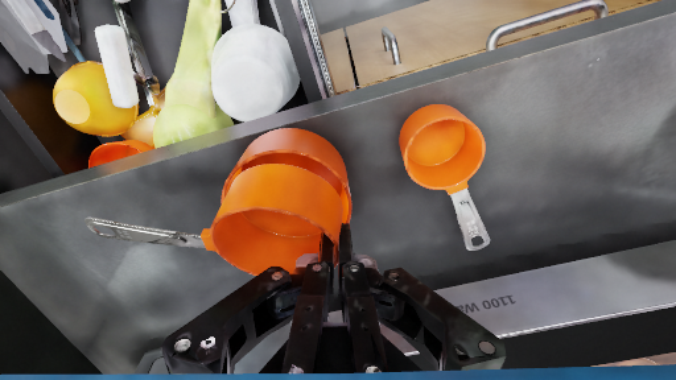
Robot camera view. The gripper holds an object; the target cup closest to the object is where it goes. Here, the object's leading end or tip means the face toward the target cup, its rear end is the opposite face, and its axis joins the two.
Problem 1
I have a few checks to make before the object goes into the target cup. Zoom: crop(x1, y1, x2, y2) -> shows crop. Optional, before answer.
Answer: crop(150, 50, 420, 320)
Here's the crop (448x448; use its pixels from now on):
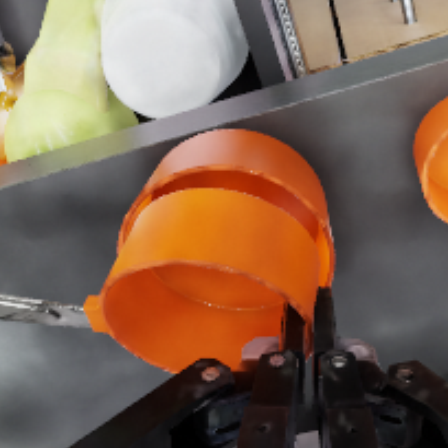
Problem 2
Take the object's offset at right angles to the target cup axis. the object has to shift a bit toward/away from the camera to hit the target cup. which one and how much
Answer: away, 15.2 mm
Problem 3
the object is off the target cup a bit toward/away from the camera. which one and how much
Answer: toward, 15.2 mm
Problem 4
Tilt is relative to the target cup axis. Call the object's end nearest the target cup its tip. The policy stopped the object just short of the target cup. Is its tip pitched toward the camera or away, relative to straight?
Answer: Its tip is pitched toward the camera.
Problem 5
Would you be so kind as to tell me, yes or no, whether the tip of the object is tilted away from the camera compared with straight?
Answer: No
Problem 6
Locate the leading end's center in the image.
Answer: [227, 253]
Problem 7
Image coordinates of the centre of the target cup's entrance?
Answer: [226, 264]
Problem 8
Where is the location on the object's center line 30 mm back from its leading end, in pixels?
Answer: [209, 320]
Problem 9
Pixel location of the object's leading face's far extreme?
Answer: [217, 305]
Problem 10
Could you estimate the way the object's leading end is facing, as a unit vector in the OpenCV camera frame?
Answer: [0.10, -0.74, 0.67]
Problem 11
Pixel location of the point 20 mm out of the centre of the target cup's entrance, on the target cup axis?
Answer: [221, 292]
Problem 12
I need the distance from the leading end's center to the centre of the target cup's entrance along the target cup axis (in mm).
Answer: 15.6 mm
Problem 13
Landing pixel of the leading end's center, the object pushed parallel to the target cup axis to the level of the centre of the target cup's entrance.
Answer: [231, 232]
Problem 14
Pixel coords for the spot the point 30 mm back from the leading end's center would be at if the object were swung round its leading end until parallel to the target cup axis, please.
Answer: [217, 301]
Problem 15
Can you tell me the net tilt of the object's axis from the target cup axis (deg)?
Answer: 19°
